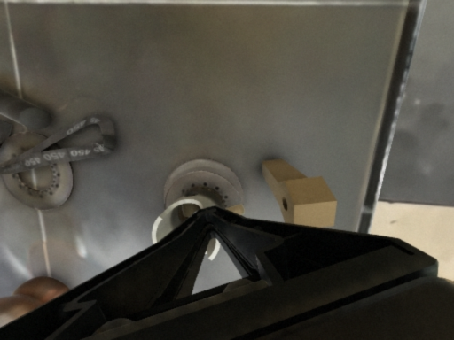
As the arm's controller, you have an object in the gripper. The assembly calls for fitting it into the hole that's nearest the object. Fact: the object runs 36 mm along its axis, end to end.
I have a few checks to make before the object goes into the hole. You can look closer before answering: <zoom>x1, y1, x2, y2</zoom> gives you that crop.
<zoom>200, 170, 300, 270</zoom>
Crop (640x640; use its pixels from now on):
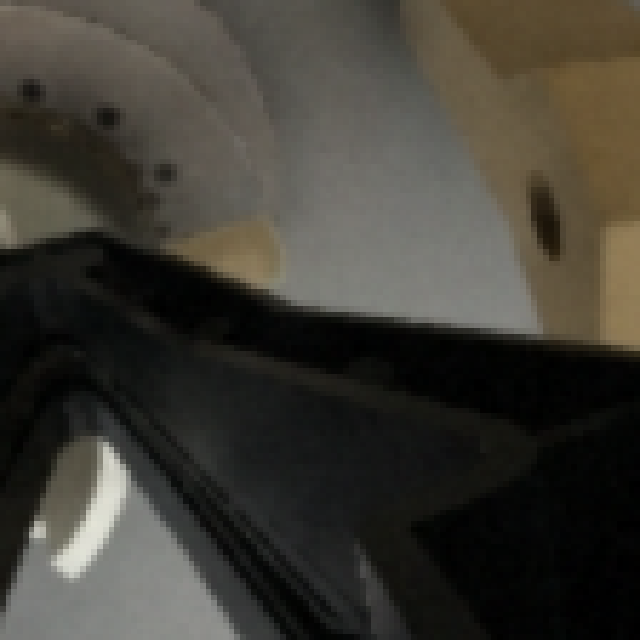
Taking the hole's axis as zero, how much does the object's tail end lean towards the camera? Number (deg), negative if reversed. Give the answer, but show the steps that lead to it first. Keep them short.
If it were straight, the object would be seen about 90° from end-on
It's seen about 76° from end-on
Its tail end leans 90 - 76 = 14° nearer to the camera, so its leading end points further from the camera
Answer: 14
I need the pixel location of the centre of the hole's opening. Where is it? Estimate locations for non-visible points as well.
[543, 214]
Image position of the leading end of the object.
[274, 248]
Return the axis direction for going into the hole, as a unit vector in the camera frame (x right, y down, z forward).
[0.99, -0.13, -0.08]
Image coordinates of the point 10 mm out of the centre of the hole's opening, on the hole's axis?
[444, 224]
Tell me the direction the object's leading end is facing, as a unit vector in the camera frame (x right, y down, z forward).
[0.95, -0.24, 0.21]
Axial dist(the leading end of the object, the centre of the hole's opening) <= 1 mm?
no
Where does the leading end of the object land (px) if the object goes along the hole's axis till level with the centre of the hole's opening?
[546, 220]
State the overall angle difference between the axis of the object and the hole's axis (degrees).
18
